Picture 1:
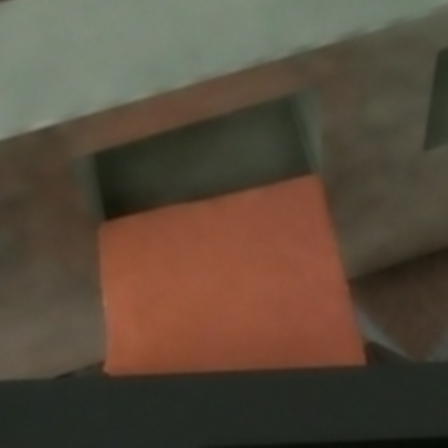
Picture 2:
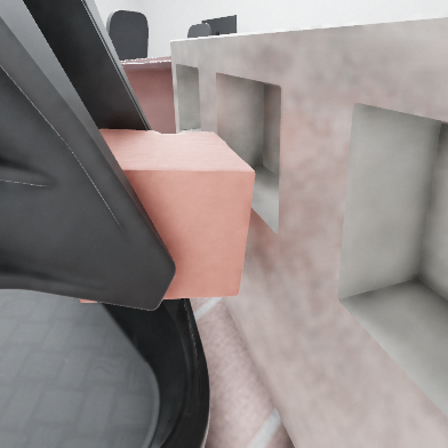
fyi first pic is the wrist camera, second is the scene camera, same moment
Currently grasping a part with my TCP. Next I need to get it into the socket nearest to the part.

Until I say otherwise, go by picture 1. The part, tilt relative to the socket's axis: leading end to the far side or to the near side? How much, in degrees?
far side, 8 degrees
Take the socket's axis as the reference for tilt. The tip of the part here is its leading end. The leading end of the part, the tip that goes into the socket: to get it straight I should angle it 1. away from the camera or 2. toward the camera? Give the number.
2
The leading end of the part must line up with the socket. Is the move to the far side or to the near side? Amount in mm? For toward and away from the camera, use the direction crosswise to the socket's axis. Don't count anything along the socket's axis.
near side, 17.2 mm
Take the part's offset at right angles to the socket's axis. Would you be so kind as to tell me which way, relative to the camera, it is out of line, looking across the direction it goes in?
Away from the camera
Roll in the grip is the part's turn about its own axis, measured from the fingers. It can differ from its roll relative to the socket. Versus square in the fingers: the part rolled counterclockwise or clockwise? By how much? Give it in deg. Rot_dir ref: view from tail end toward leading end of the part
counterclockwise, 5 degrees
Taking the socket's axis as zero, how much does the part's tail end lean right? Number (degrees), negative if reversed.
-5
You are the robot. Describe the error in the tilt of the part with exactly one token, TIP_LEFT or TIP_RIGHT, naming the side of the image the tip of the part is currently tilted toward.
TIP_RIGHT
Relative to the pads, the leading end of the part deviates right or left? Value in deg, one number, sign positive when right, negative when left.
-8
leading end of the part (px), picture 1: (222, 246)
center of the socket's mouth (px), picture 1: (207, 172)
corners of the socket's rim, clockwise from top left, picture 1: (66, 159), (320, 84), (322, 183), (109, 250)
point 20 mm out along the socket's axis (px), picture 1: (243, 314)
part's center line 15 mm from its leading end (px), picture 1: (237, 346)
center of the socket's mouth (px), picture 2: (241, 140)
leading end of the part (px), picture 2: (226, 201)
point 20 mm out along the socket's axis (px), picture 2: (167, 151)
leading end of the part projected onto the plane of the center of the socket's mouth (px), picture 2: (241, 198)
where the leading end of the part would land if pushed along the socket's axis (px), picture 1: (215, 218)
